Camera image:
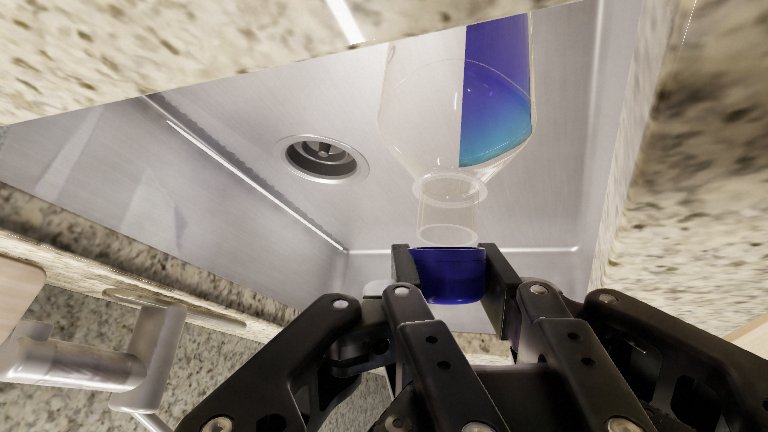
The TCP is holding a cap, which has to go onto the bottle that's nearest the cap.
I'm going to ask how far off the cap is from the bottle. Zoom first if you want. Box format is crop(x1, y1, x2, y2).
crop(370, 150, 510, 290)
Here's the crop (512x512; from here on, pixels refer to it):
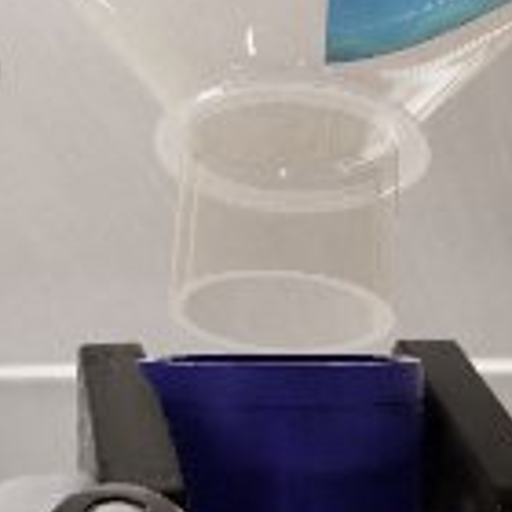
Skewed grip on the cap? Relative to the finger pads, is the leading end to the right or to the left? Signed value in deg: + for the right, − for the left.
0
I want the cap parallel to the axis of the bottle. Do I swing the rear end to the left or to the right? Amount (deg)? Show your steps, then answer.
Leading end at [277, 358]
10 mm back along its center line: [278, 453]
If it were straight, that would be at [271, 449]
The difference has a component of 7.3 px to the right
At about 9.68 px/mm, that's 7.3 / 9.68 = 0.8 mm
Its rear end leans asin(0.8 / 10) = 5° that way, so its leading end points to the left
Answer: 5 deg left
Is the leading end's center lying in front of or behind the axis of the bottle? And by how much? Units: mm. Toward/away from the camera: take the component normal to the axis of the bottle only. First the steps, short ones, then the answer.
Leading end at [277, 358], bottle at [279, 315]
Gap along the axis ≈ 7.8 mm
Pushed straight on, it lands at [281, 290]
Its miss has a component of 24.4 px toward the viewer
Scale that way ≈ 3.45 px/mm
Offset = 24.4 / 3.45 = 7.1 mm
Answer: 7.1 mm in front
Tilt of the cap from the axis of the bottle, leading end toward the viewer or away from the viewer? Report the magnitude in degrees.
22 deg toward
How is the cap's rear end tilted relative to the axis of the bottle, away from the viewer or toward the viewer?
away
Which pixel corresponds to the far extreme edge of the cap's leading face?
[273, 353]
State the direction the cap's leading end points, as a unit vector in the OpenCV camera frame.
[-0.01, -1.00, 0.04]
